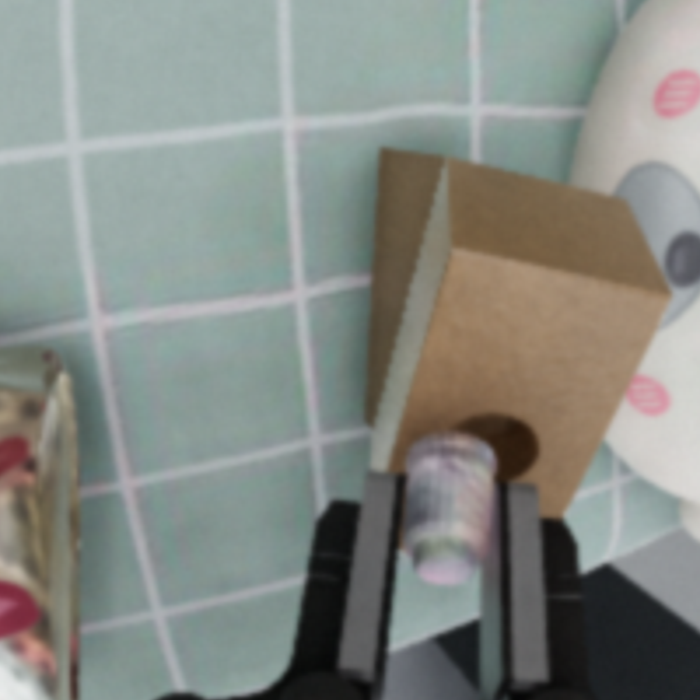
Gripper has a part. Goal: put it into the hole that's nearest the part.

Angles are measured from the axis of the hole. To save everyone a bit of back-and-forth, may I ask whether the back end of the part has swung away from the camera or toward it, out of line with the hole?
Away
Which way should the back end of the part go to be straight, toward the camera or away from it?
Toward the camera, by 4.3°.
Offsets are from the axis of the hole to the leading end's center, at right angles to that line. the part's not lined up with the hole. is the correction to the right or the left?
to the right
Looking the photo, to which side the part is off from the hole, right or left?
Left
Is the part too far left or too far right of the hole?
left
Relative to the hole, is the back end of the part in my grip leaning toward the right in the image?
No
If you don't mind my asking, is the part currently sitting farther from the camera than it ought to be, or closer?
closer
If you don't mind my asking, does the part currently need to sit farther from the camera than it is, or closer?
farther
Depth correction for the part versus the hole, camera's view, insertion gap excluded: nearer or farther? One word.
farther
